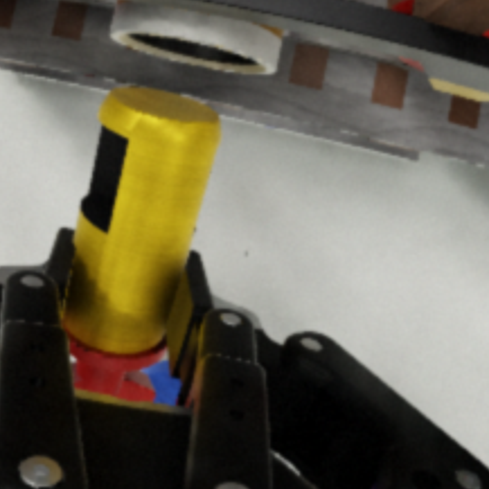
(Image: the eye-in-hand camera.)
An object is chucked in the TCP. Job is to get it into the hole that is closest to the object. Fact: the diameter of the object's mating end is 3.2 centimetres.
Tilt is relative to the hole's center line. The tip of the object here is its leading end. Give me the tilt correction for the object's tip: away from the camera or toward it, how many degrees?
Away from the camera, 15°
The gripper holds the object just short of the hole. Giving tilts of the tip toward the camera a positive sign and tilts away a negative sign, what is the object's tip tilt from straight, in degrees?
+15°
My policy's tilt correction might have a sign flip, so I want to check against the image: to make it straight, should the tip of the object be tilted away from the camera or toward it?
The tip should be tilted away from the camera.
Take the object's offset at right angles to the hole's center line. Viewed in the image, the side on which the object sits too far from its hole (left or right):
Left
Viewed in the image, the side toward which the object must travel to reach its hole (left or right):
Right
